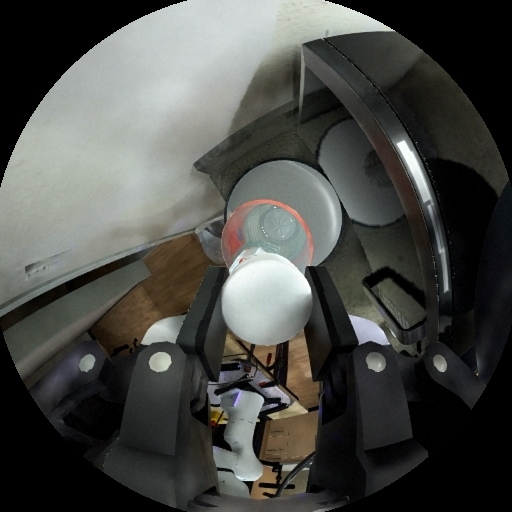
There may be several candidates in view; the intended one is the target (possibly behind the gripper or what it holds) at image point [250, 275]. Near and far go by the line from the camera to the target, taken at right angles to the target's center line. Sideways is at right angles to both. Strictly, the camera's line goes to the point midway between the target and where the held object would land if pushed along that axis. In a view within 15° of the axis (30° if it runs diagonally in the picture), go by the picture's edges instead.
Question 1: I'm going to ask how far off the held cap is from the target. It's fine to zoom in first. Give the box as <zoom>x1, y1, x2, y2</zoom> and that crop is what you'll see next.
<zoom>180, 210, 330, 360</zoom>
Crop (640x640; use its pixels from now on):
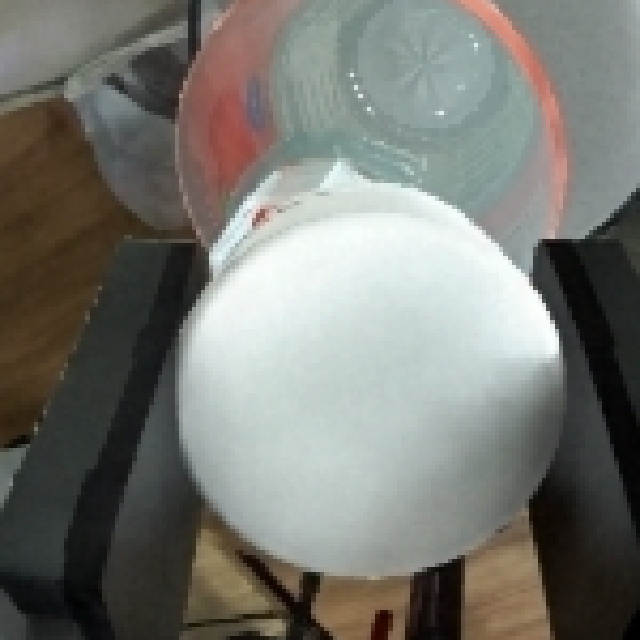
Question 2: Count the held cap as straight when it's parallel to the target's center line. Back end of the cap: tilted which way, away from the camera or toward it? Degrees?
Toward the camera, 12.3°
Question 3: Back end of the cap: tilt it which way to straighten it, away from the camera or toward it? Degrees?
Away from the camera, 12.3°
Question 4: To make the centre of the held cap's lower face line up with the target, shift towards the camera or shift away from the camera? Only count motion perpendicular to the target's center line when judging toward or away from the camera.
away
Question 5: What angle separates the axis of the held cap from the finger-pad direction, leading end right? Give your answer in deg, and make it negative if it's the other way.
0.7
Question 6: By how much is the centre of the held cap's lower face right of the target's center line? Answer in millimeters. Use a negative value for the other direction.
9
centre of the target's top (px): [300, 280]
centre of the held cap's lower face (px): [364, 339]
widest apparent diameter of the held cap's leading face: 313 px
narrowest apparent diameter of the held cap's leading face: 297 px
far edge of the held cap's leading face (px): [306, 471]
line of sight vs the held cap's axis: 15.8°
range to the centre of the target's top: 10.4 cm
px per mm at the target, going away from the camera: 6.8
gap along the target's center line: 26 mm
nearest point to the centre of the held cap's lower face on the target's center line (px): [249, 371]
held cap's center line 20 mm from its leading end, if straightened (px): [331, 453]
